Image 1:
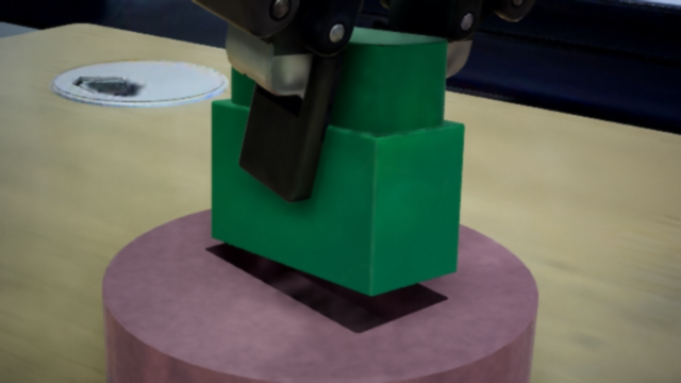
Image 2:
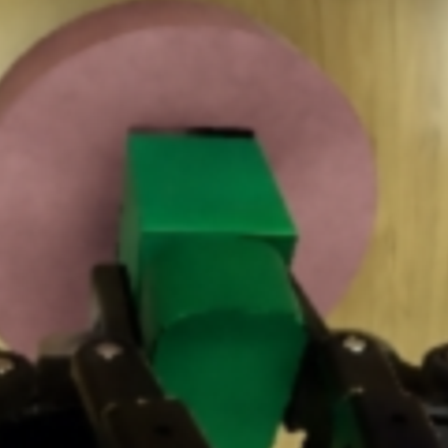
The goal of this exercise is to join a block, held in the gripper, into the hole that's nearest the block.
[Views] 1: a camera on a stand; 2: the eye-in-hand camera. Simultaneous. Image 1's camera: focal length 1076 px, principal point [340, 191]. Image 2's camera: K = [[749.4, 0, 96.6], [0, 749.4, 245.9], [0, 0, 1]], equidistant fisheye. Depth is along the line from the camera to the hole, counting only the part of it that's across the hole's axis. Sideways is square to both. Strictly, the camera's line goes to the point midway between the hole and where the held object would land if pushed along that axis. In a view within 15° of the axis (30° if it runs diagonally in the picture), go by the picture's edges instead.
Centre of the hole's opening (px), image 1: [321, 272]
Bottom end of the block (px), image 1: [328, 253]
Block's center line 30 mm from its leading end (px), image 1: [331, 141]
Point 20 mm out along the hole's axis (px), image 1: [323, 202]
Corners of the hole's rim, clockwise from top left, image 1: [203, 248], [292, 223], [450, 298], [357, 334]
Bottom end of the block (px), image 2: [180, 245]
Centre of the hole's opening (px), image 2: [178, 238]
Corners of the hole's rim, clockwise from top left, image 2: [128, 124], [255, 129], [217, 332], [108, 335]
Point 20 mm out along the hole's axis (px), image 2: [194, 282]
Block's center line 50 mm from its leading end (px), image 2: [208, 393]
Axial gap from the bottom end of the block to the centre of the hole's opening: 5.8 mm
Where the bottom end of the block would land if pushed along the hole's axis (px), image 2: [175, 233]
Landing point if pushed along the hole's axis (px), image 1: [328, 273]

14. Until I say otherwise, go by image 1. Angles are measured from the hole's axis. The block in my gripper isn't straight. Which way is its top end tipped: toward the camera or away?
Away from the camera.

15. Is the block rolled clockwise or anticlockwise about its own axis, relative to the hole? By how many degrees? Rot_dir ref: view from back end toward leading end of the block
Anticlockwise, 1.7 degrees

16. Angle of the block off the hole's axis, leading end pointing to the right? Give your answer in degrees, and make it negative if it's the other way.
0.3

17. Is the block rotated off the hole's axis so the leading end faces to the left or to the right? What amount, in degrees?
Right, 0.3 degrees

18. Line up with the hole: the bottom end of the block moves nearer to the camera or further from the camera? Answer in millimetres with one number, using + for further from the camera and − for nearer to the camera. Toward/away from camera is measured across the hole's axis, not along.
0.6
